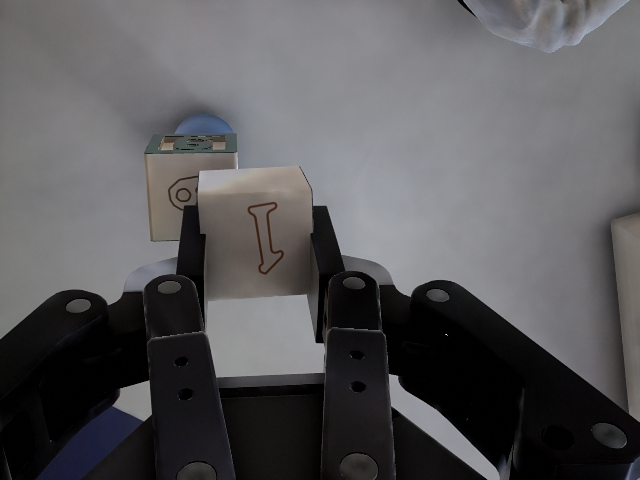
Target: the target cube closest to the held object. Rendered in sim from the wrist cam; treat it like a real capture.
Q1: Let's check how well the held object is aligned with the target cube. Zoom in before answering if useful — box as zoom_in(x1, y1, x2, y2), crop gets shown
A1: zoom_in(0, 0, 390, 390)
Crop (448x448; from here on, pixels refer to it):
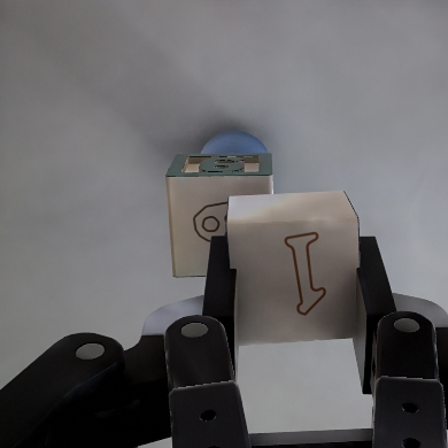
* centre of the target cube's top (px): [221, 227]
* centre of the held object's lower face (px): [289, 247]
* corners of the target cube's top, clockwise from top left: [164, 175], [272, 174], [275, 275], [172, 278]
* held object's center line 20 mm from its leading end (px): [292, 270]
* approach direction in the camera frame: [-0.12, -0.34, 0.93]
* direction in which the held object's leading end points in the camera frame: [-0.13, -0.32, 0.94]
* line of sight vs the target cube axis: 16.5 degrees
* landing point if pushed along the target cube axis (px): [288, 230]

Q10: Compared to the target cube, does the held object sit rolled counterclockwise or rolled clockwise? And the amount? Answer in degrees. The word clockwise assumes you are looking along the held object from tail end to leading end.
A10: 2.1 degrees counterclockwise

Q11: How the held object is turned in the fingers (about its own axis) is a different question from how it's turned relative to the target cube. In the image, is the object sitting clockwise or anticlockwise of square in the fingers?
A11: anticlockwise
